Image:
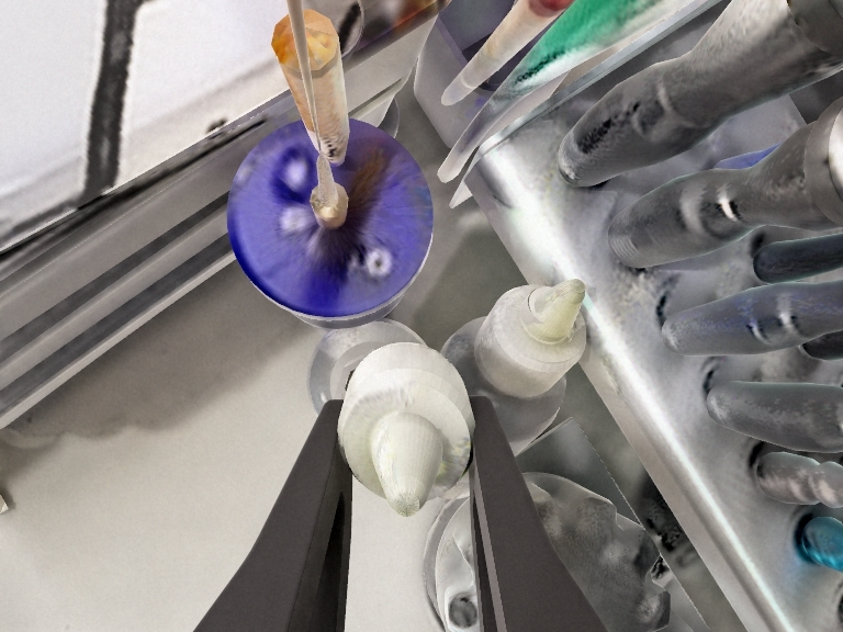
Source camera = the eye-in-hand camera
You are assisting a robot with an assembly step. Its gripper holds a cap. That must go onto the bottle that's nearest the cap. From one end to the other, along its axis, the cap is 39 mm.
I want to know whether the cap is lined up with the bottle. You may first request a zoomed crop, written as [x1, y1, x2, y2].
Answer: [280, 260, 530, 510]
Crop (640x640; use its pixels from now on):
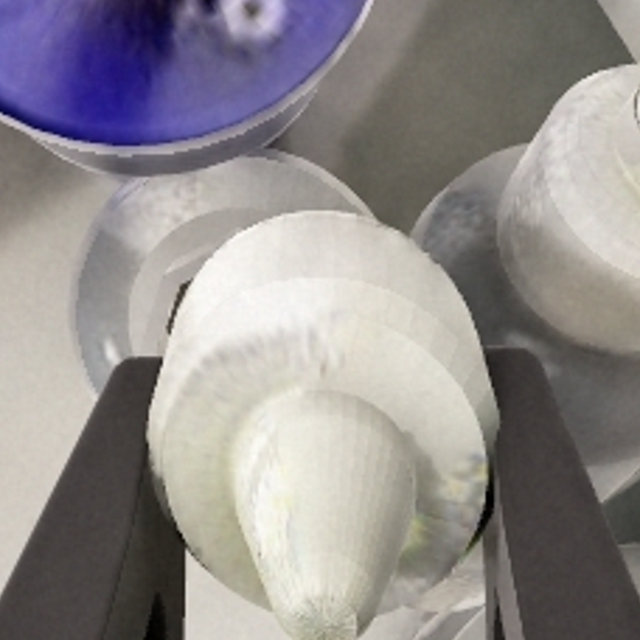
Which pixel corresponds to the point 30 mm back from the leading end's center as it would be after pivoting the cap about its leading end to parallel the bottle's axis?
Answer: (351, 426)
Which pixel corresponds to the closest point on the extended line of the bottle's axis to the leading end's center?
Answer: (244, 376)
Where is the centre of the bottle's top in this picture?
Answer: (244, 345)
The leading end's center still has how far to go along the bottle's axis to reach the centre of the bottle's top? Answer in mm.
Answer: Can't tell exactly from nearly end-on: probably 17 to 32 mm. A side view would settle it.
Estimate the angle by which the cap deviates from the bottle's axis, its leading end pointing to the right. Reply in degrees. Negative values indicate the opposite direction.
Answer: 4
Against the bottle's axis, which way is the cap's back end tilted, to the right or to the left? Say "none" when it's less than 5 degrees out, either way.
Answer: none
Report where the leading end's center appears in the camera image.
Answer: (324, 357)
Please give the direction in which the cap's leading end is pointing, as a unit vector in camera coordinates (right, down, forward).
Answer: [0.00, -0.20, 0.98]
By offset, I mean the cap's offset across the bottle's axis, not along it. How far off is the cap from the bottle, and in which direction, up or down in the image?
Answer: 1.4 mm up
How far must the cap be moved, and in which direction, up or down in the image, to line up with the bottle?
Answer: 1.4 mm down
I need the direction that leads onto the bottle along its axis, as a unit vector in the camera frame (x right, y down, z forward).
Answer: [-0.07, 0.00, 1.00]
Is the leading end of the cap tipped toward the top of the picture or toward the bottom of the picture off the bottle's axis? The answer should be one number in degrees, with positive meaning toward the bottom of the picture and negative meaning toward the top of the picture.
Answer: -12
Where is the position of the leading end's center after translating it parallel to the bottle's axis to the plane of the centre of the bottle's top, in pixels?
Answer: (313, 328)
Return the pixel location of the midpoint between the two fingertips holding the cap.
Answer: (330, 392)
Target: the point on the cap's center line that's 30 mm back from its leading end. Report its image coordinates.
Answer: (313, 534)
